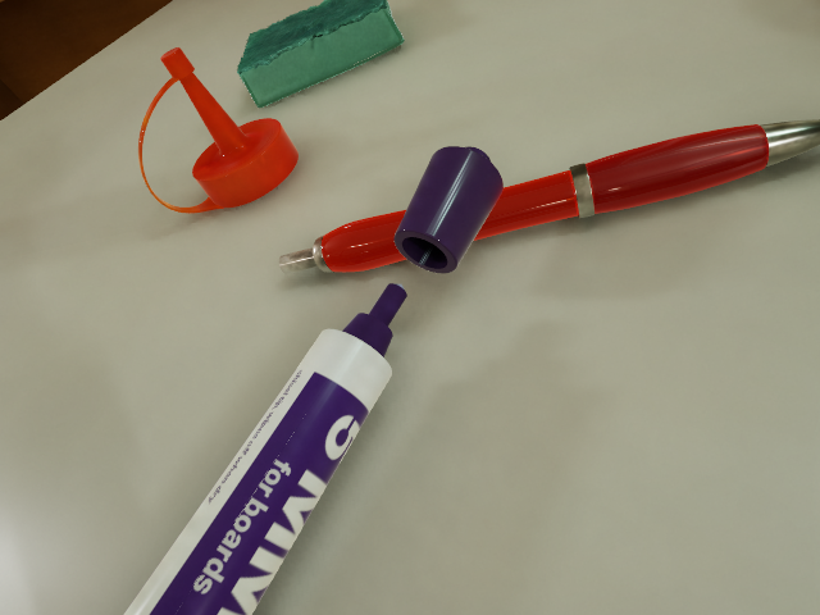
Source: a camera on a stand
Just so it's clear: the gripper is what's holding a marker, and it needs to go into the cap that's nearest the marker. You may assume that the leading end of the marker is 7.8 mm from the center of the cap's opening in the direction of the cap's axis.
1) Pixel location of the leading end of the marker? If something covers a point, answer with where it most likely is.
(401, 284)
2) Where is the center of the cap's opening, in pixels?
(424, 253)
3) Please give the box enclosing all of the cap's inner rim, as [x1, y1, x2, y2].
[402, 237, 447, 268]
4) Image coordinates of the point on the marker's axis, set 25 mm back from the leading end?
(342, 376)
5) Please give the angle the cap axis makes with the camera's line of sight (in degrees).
63
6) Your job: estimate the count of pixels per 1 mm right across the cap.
4.5
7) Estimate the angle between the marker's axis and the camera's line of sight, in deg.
62
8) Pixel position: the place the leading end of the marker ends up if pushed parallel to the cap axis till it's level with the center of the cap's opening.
(416, 256)
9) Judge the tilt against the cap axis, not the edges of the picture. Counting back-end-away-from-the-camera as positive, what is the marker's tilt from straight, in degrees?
-5 degrees
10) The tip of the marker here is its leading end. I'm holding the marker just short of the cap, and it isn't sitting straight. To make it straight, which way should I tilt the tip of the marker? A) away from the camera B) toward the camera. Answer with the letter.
B
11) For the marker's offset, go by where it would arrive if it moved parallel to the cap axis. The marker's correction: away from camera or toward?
Toward the camera.
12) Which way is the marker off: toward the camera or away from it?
Away from the camera, 3.4 mm.
